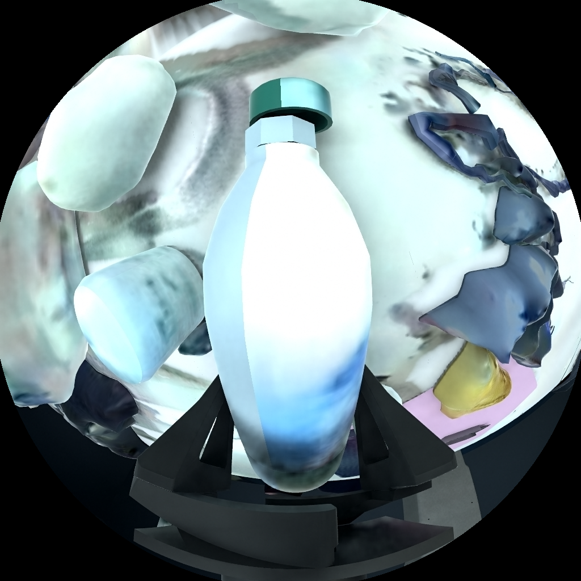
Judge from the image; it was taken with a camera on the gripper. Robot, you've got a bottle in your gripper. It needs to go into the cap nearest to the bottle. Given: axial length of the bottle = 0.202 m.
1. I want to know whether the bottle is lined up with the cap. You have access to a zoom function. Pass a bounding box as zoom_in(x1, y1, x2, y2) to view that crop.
zoom_in(150, 0, 500, 350)
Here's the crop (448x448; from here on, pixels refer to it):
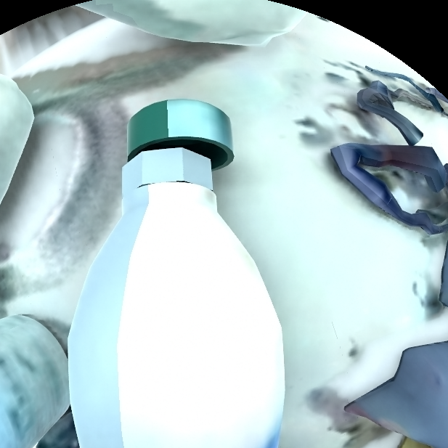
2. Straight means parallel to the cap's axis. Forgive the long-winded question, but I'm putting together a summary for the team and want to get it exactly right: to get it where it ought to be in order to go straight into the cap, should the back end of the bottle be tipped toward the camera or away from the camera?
Away
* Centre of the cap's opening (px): (180, 159)
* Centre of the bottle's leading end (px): (167, 169)
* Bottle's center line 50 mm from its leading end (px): (173, 319)
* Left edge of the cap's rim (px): (133, 162)
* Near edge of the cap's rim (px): (181, 139)
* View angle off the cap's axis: 67°
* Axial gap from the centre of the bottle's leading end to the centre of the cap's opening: 4 mm
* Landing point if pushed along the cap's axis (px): (167, 159)
